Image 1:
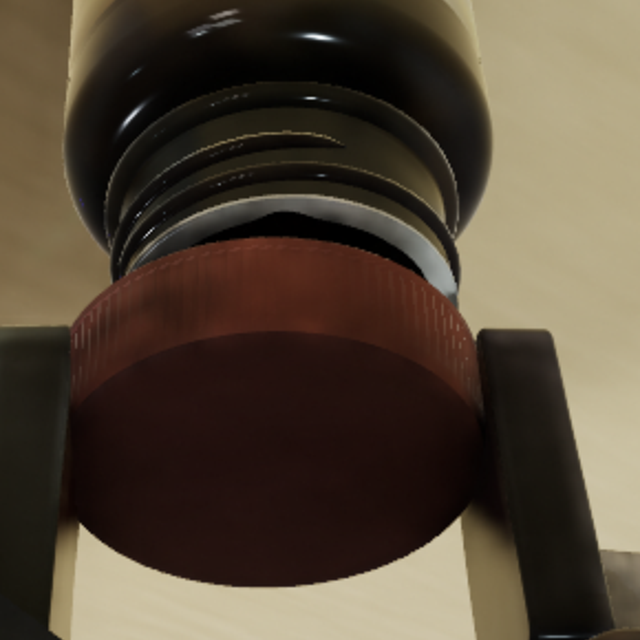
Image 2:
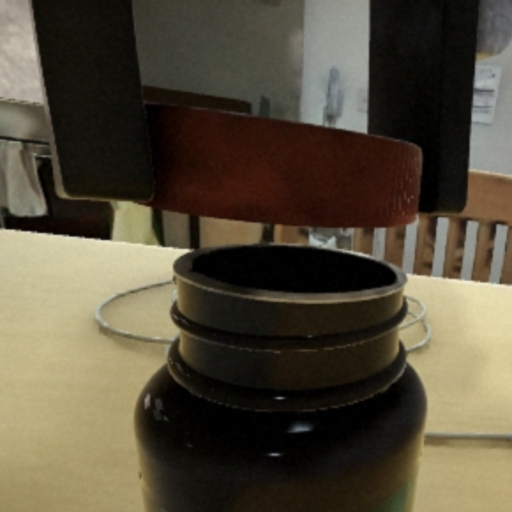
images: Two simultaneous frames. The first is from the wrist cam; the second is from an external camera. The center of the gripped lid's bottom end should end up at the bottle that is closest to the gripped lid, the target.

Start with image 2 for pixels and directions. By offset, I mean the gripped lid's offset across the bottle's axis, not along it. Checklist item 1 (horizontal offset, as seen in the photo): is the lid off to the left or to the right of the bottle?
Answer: Left
